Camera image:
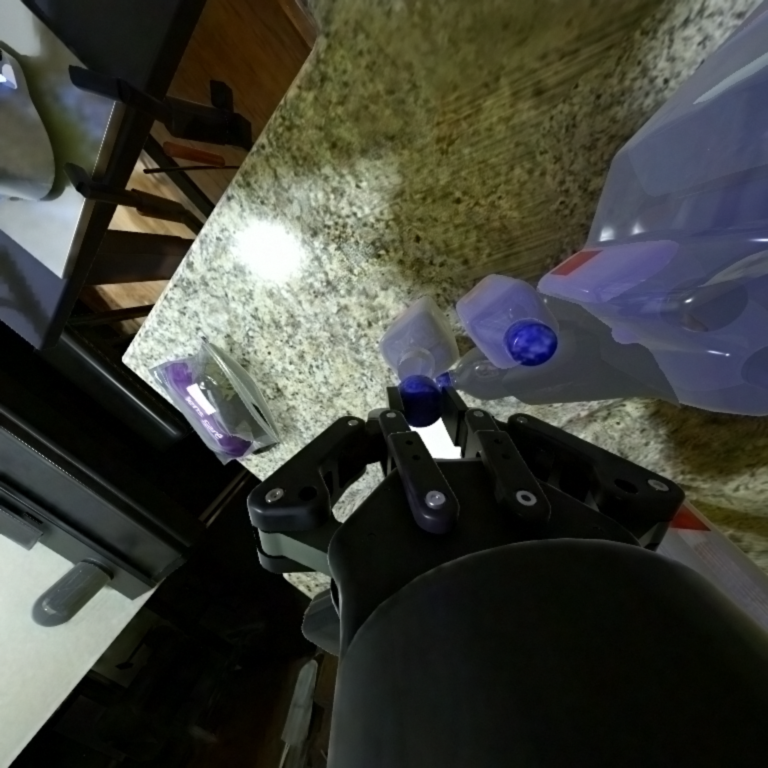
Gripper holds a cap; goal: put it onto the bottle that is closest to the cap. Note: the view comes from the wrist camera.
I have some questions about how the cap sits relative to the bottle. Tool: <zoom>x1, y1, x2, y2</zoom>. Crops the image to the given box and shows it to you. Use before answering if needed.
<zoom>360, 340, 460, 440</zoom>
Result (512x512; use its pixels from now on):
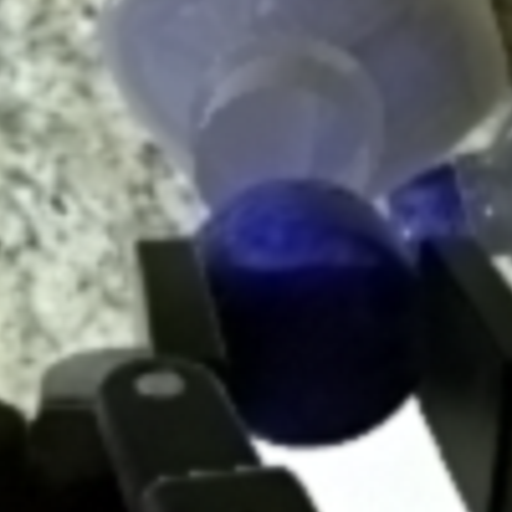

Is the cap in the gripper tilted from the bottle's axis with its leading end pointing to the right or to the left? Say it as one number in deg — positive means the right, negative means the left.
-11

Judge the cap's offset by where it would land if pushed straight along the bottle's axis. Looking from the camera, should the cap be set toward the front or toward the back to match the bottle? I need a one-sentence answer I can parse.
It should be set toward the front.

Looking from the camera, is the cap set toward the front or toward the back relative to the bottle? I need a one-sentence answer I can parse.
It is set toward the back.

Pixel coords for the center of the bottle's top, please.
(279, 168)

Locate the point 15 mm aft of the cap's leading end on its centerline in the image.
(309, 337)

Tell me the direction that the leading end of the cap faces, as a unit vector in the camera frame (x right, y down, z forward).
[-0.03, -0.39, 0.92]

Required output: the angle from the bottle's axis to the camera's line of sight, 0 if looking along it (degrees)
23 deg

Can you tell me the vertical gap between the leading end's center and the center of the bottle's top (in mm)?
26.9 mm

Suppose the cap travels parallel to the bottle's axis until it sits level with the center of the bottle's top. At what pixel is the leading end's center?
(300, 203)

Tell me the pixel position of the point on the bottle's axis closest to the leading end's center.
(268, 246)

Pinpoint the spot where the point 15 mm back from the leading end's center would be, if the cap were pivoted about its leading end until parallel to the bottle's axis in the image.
(286, 340)
